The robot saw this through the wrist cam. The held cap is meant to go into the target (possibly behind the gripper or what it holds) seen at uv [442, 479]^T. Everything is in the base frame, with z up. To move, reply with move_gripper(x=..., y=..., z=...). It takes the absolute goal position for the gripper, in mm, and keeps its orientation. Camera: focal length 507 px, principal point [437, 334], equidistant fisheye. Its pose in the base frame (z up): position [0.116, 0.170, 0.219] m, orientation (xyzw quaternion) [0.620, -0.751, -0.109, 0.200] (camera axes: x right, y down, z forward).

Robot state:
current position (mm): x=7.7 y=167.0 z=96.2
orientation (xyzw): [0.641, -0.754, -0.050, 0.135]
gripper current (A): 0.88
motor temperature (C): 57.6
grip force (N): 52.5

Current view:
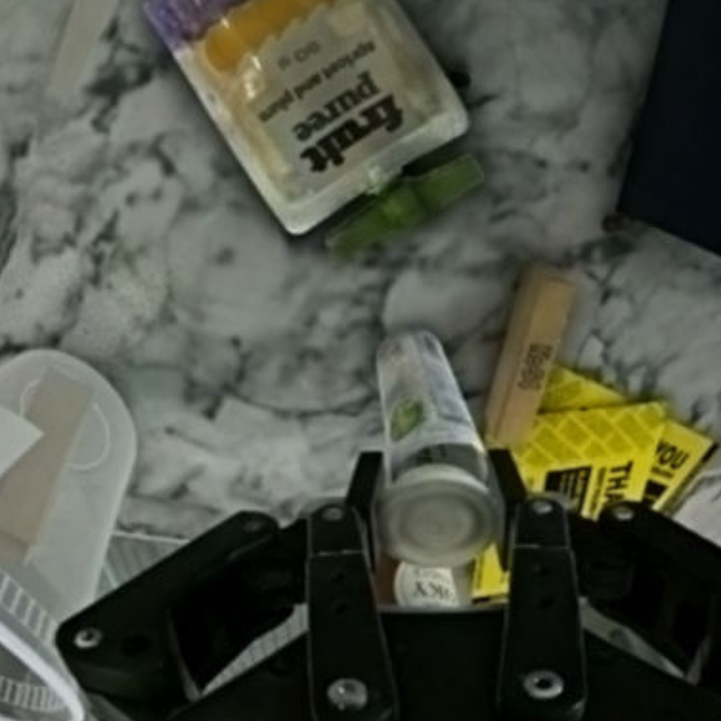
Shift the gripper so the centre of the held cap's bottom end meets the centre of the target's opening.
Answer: move_gripper(x=7.9, y=163.5, z=87.7)
